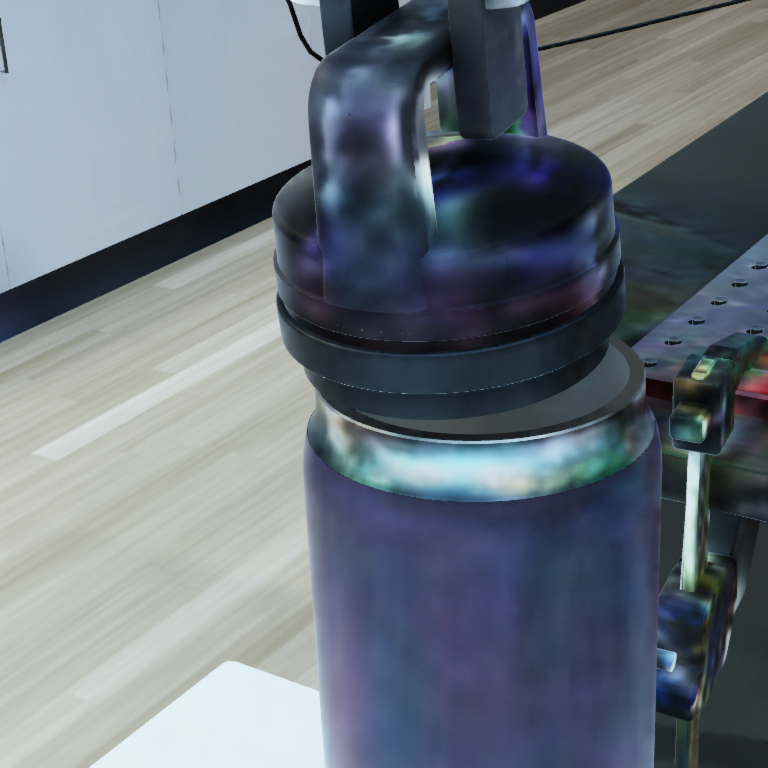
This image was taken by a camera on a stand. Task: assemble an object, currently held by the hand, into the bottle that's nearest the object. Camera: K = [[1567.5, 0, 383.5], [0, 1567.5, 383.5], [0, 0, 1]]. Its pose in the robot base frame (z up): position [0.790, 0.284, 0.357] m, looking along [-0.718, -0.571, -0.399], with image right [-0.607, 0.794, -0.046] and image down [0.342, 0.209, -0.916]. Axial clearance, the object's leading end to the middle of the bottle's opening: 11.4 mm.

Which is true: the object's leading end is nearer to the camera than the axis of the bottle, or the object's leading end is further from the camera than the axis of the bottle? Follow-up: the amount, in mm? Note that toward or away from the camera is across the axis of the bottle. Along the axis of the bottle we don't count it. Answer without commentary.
nearer, 10.8 mm
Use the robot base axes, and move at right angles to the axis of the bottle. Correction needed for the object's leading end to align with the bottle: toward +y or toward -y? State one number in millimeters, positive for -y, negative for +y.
1.9
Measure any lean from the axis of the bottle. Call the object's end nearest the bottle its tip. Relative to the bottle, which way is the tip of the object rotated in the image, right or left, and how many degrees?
Right, 3.4 degrees
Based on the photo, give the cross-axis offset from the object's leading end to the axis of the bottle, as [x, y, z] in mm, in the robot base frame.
[-12.0, -1.9, 0.0]
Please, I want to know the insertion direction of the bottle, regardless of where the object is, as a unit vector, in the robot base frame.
[0.00, 0.00, -1.00]
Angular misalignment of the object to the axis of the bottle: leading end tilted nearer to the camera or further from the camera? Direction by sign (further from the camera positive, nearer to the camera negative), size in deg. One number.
4.6
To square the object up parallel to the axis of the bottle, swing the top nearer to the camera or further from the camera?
further
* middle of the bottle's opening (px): (479, 370)
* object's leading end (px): (455, 343)
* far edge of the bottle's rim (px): (476, 316)
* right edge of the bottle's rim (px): (630, 366)
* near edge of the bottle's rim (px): (481, 435)
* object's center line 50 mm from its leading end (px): (434, 132)
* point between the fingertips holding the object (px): (431, 122)
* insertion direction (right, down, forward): [0.05, 0.92, 0.40]
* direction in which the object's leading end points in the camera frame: [0.11, 0.88, 0.47]
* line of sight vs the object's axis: 63.3 degrees
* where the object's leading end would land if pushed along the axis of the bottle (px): (456, 389)
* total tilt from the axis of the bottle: 5.7 degrees
